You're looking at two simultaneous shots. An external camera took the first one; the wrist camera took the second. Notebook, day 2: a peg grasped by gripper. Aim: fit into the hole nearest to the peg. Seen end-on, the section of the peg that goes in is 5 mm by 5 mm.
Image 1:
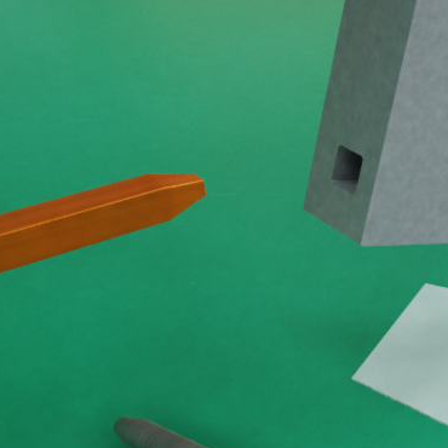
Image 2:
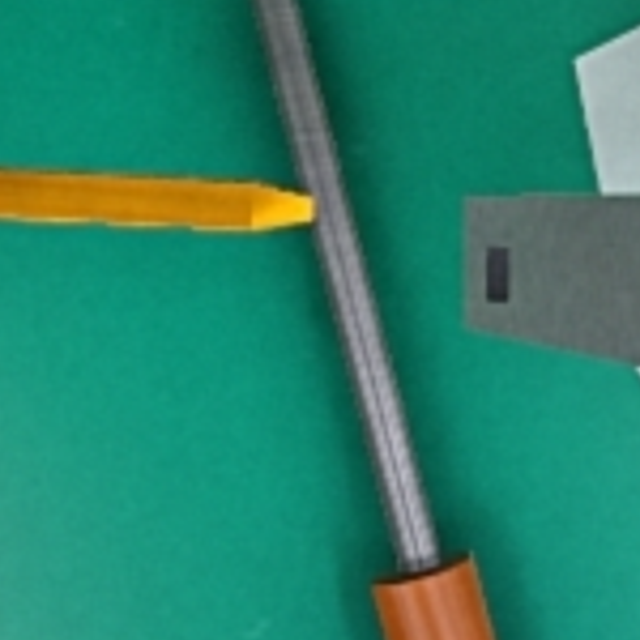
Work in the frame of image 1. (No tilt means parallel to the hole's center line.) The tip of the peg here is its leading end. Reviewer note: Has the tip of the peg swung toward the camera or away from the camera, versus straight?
The tip has swung 9° toward the camera.

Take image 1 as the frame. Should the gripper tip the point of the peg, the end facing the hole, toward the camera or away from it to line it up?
Away from it

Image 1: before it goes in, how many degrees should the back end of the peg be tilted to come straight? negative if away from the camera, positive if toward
+9°

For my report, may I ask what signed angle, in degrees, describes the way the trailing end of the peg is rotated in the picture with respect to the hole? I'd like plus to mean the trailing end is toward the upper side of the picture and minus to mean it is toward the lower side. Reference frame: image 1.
-17°

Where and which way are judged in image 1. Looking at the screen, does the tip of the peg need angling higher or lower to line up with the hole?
Lower

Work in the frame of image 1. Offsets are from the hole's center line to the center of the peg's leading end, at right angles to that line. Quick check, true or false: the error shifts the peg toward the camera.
False

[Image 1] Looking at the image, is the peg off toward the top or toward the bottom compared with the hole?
It's off toward the bottom of the image.
